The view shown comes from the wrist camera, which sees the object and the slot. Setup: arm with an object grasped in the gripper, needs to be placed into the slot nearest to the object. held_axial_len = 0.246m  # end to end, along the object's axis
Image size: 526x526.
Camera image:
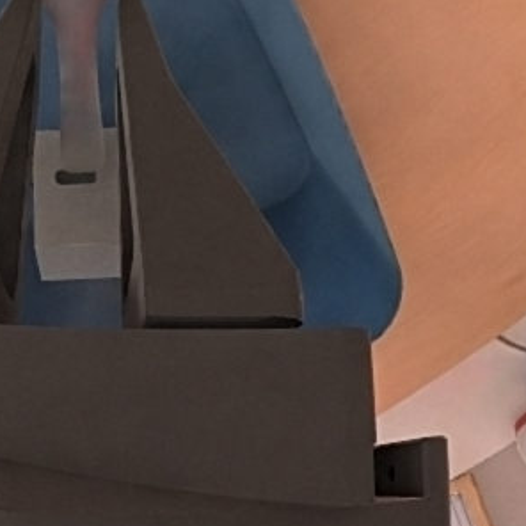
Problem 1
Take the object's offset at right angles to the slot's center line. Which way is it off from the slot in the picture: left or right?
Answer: Right
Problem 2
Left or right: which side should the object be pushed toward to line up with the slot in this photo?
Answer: left
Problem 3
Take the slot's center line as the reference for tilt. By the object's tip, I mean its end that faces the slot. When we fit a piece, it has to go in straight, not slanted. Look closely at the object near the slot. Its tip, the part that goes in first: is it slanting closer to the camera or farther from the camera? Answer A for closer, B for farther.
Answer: B
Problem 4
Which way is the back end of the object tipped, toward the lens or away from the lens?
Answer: Toward the lens
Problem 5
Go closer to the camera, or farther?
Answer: Farther.
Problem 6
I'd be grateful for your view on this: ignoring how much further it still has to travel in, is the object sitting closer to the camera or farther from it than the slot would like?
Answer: closer
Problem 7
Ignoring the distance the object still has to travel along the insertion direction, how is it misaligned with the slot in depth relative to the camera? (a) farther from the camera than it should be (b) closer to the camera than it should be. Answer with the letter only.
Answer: b
